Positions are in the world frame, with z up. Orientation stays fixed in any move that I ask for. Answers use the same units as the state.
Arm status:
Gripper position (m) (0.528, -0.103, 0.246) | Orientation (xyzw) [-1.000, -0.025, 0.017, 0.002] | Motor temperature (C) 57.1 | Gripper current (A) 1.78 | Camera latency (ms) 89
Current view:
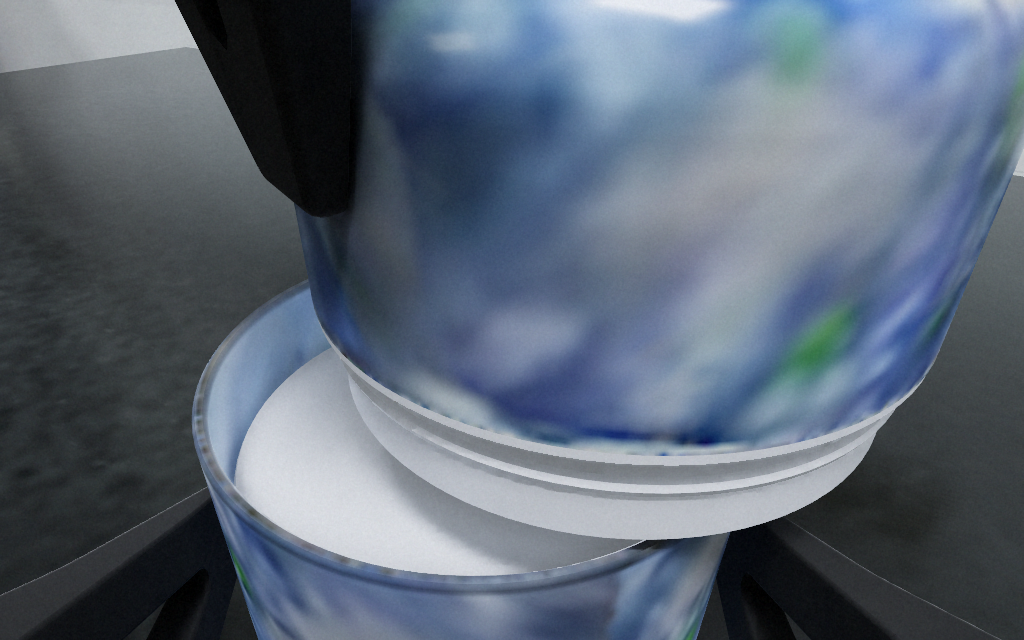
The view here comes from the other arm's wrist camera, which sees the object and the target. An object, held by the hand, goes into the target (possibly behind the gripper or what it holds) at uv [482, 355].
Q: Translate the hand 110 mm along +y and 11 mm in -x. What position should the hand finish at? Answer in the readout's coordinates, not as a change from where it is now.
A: (0.517, 0.007, 0.246)
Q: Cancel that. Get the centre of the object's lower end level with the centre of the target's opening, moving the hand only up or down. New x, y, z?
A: (0.528, -0.103, 0.244)
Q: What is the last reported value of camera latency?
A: 89 ms
